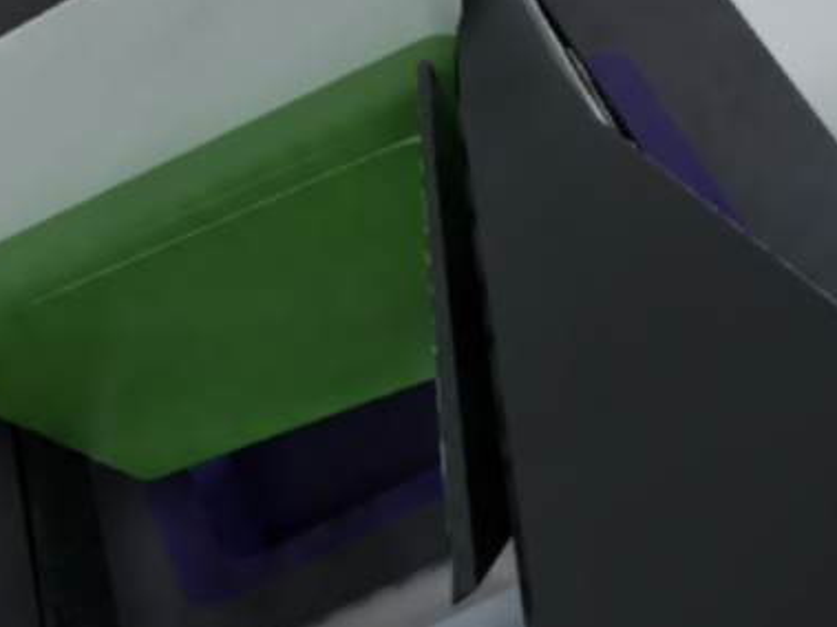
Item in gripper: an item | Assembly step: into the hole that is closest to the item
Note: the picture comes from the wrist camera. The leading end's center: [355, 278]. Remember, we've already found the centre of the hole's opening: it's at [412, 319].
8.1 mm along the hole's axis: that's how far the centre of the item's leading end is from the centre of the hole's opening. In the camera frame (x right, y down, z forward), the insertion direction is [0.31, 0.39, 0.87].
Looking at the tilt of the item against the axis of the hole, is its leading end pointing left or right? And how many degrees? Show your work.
Leading end at [355, 278]
30 mm back along its center line: [173, 136]
If it were straight, that would be at [265, 161]
The difference has a component of 98.4 px left
At about 12.5 px/mm, that's 98.4 / 12.5 = 7.9 mm
Its tail end leans asin(7.9 / 30) = 15° that way, so its leading end points right
Final answer: Right, 15°
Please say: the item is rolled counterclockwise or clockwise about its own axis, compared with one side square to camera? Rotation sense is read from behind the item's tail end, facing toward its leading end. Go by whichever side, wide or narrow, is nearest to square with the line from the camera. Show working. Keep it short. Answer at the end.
Across its leading end, its midline runs from [137, 367] to [614, 173]
Square to the camera, that would run from [188, 495] to [521, 64]
So it's rolled about 36° clockwise
Final answer: Clockwise
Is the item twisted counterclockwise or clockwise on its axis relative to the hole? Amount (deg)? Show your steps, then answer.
Across its leading end, its midline runs from [137, 367] to [614, 173]
Matched to the hole, that would run from [144, 412] to [592, 128]
So it's rolled about 12° clockwise
Final answer: Clockwise, 12°
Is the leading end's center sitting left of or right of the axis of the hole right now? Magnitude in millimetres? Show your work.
Leading end at [355, 278], hole at [412, 319]
Gap along the axis ≈ 8.1 mm
Pushed straight in, it lands at [374, 301]
Its miss has a component of 37.6 px left
Scale that way ≈ 9.96 px/mm
Offset = 37.6 / 9.96 = 3.8 mm
Final answer: Left, 3.8 mm
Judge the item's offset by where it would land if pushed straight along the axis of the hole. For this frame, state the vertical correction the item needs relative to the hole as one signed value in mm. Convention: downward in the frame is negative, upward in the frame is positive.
-2.1 mm
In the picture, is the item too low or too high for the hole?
It's too high in the picture.
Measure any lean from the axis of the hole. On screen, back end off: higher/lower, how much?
Higher, 7°
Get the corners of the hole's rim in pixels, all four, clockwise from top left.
[132, 320], [587, 84], [739, 318], [226, 569]
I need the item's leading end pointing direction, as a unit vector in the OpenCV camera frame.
[0.55, 0.45, 0.70]
